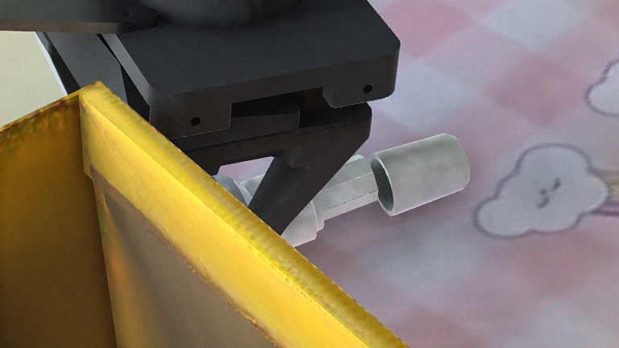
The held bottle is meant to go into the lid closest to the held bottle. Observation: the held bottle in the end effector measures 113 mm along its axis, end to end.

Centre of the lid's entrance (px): (382, 184)
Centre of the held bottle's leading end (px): (367, 177)
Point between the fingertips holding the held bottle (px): (182, 278)
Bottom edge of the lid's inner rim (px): (390, 211)
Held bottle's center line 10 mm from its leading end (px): (335, 189)
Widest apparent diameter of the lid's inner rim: 54 px
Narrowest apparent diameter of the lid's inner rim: 16 px
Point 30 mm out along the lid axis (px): (282, 217)
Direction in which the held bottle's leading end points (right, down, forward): [0.91, -0.33, 0.26]
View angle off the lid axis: 73 degrees
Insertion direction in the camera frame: [0.92, -0.30, 0.27]
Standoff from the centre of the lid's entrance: 0.0029 m
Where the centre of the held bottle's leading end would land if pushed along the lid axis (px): (377, 174)
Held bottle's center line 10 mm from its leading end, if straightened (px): (334, 188)
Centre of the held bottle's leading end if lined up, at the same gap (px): (372, 187)

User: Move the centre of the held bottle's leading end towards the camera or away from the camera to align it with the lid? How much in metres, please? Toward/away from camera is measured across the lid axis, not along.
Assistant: 0.0013 m towards
